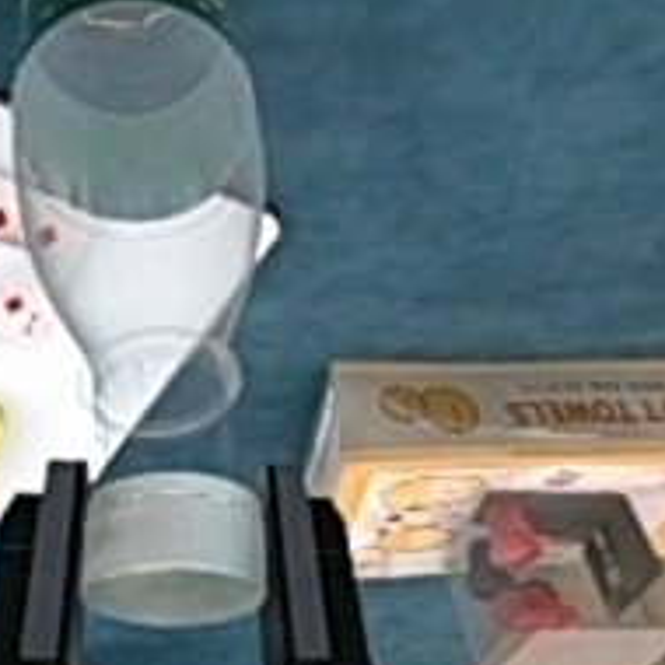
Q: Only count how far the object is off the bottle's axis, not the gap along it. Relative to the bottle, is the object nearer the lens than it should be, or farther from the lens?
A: Farther

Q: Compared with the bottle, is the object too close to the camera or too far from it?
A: Too far

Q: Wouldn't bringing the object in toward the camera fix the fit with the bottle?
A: Yes

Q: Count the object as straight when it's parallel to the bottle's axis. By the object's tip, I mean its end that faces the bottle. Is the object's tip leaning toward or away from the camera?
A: It's leaning toward the camera.

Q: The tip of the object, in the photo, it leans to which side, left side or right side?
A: right

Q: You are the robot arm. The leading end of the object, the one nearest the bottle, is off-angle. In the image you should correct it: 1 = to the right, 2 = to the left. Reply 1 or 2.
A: 2

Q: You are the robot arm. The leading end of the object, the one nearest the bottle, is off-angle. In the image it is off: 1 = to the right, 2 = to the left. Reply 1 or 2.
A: 1
